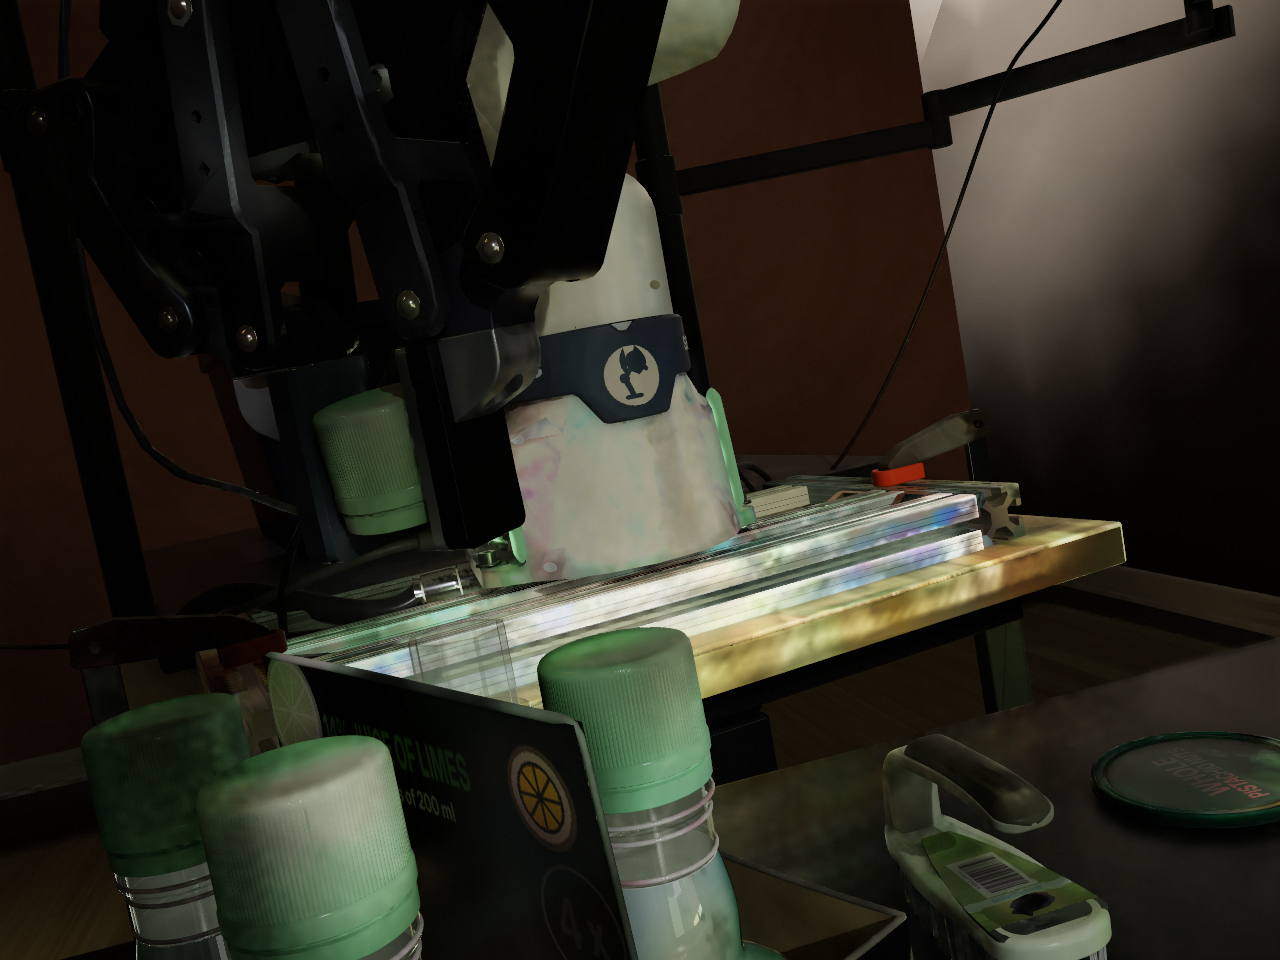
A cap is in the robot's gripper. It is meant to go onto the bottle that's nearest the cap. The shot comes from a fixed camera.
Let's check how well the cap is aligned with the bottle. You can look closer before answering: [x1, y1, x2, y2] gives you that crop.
[180, 360, 610, 790]
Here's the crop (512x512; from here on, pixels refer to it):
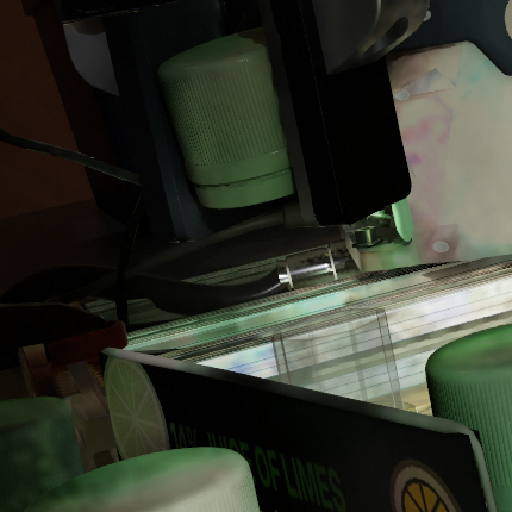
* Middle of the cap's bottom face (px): (276, 179)
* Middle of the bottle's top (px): (329, 324)
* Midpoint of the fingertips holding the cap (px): (285, 220)
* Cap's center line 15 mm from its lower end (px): (248, 91)
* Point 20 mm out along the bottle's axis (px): (306, 209)
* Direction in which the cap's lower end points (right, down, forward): [0.24, 0.93, 0.27]
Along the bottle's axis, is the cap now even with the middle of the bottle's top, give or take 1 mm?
No
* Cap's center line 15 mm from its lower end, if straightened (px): (257, 87)
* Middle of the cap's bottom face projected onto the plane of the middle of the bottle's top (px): (308, 339)
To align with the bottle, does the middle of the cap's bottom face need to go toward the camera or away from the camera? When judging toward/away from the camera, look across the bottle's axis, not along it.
Away
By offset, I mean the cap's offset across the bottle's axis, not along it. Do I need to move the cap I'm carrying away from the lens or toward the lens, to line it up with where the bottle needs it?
I need to move it away from the lens.
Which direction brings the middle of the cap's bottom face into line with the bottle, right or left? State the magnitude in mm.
3.7 mm right
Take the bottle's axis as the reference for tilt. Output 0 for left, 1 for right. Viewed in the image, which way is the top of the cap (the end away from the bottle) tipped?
0
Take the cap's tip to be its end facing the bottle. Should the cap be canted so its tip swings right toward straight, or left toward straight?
Left
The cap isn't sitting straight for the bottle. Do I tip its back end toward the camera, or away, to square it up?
Away
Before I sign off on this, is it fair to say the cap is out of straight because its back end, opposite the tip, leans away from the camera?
No
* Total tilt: 10 degrees
